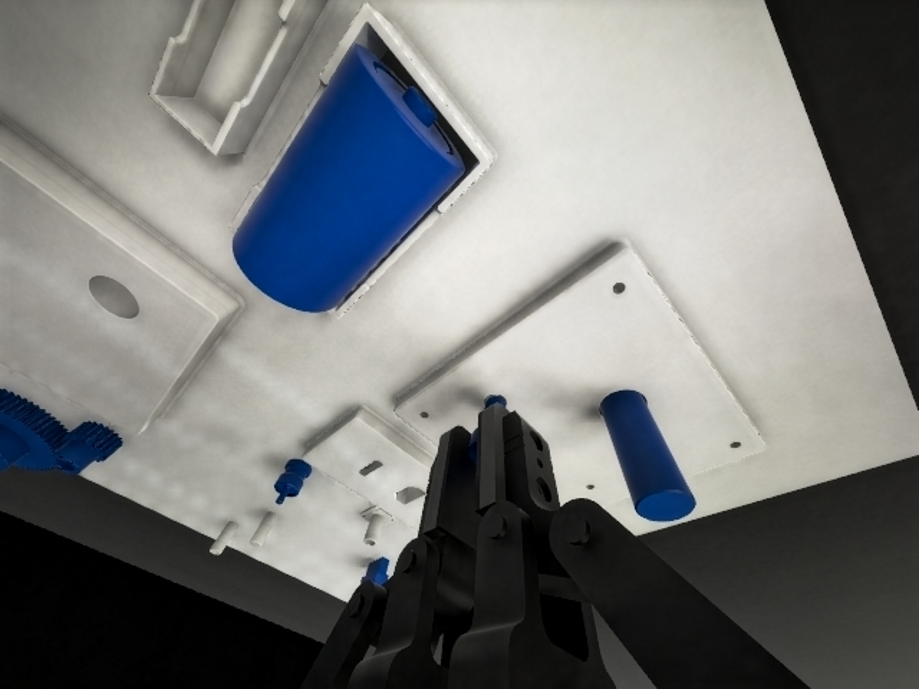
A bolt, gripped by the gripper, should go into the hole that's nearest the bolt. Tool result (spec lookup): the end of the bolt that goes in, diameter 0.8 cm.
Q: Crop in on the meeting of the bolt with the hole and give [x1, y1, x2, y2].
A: [410, 340, 560, 490]
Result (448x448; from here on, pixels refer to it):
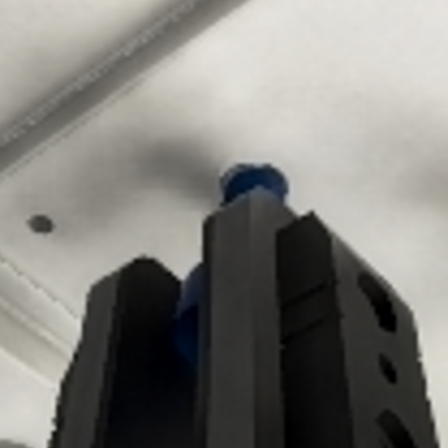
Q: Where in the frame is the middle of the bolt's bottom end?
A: x=254, y=193
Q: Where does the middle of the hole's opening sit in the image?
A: x=253, y=187
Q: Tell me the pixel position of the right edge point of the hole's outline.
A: x=286, y=188
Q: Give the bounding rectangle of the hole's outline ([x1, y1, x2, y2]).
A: [220, 162, 286, 211]
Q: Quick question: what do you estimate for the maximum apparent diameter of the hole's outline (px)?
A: 66
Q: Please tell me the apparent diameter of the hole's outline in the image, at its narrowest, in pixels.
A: 48
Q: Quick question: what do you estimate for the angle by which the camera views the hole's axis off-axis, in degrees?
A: 43.3
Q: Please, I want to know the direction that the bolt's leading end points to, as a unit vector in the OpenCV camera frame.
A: [0.20, -0.43, 0.88]
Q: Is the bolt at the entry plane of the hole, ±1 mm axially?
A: Yes
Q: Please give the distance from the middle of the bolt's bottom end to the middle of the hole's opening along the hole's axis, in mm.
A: 1
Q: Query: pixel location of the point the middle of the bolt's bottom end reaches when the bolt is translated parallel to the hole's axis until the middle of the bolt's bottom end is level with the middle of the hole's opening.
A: x=255, y=188
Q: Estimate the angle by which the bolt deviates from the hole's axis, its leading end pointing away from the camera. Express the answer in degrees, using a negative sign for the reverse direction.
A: 7.5
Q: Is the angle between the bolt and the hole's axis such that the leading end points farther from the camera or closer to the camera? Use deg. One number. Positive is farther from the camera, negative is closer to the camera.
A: 7.5
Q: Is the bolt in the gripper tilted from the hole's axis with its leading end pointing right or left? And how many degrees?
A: 5.3° right
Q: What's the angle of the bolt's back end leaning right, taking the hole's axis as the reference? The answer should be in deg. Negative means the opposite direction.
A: -5.3
